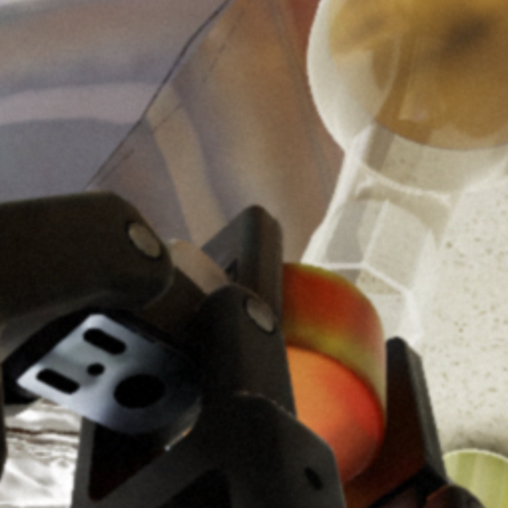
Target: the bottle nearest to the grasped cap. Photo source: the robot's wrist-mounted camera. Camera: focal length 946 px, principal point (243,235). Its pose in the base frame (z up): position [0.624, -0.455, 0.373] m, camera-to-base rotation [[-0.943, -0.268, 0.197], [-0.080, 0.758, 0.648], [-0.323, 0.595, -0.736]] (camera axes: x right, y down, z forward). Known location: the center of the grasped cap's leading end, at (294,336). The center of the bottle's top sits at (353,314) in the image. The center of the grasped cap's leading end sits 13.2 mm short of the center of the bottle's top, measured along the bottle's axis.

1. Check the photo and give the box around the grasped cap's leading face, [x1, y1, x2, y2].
[206, 260, 384, 405]

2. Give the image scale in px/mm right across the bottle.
5.6

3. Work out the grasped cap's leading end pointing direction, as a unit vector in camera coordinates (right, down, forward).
[0.15, -0.50, 0.85]

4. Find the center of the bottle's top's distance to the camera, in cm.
17.4 cm

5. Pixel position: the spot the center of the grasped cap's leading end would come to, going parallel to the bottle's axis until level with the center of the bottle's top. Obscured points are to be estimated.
(315,287)

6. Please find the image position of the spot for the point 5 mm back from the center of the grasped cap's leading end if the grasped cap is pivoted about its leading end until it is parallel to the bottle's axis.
(286,356)

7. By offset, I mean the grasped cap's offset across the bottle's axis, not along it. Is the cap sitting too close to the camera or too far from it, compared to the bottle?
Too close

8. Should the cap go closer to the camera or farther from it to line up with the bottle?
Farther

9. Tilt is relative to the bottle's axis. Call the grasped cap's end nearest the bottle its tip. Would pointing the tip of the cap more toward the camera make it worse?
No

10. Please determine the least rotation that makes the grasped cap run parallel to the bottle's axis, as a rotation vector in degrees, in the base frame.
[-9, 10, 0]

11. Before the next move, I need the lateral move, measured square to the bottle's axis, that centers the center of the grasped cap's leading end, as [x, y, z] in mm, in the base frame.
[-7.8, 3.9, 0.0]

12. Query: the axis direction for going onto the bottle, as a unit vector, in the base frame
[0.00, 0.00, -1.00]

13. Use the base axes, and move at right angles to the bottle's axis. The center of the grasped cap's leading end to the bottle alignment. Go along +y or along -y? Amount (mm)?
3.9 mm +y

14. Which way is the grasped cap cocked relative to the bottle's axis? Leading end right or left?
Left

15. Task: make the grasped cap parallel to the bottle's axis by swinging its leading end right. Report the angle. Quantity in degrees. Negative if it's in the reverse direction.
8

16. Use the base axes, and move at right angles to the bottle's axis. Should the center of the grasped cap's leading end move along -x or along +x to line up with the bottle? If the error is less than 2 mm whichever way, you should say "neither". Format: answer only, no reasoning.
-x

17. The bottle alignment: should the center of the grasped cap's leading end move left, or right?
Right
